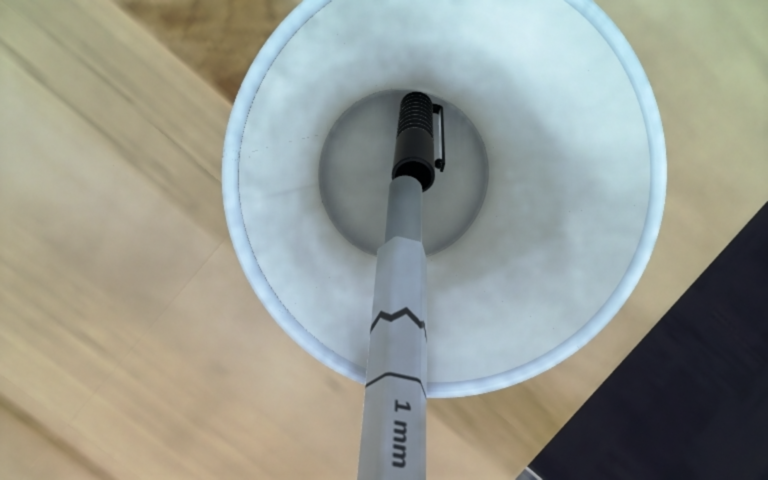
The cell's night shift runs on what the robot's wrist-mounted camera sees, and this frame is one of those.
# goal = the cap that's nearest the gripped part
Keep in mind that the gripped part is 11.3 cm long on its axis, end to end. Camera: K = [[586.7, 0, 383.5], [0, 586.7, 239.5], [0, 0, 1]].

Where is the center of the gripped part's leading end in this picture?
(405, 189)
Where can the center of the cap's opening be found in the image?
(413, 176)
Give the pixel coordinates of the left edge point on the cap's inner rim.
(394, 176)
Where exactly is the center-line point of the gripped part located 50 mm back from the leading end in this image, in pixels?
(398, 331)
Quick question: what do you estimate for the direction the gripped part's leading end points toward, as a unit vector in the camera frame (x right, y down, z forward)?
[0.05, -0.63, 0.77]
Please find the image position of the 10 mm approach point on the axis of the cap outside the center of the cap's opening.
(412, 196)
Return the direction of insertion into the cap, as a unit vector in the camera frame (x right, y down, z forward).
[0.06, -0.62, 0.78]
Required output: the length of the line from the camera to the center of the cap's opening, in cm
16.8 cm
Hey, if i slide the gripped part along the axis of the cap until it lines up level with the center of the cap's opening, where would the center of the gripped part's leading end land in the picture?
(406, 166)
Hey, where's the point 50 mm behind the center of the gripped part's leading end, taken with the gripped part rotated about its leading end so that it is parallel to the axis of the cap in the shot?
(396, 328)
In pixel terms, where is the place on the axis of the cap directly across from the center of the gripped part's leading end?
(412, 200)
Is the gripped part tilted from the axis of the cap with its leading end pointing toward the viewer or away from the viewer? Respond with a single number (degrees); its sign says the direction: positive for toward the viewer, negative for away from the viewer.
0.9
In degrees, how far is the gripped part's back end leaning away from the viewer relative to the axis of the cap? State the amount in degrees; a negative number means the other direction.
0.9
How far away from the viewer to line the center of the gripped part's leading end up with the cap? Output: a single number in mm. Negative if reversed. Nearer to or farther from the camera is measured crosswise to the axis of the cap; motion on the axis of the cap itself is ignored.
3.3
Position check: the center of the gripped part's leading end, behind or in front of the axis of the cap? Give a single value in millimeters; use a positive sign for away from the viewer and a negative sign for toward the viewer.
-3.3
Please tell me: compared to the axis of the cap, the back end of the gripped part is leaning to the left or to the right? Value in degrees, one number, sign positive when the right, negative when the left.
0.5
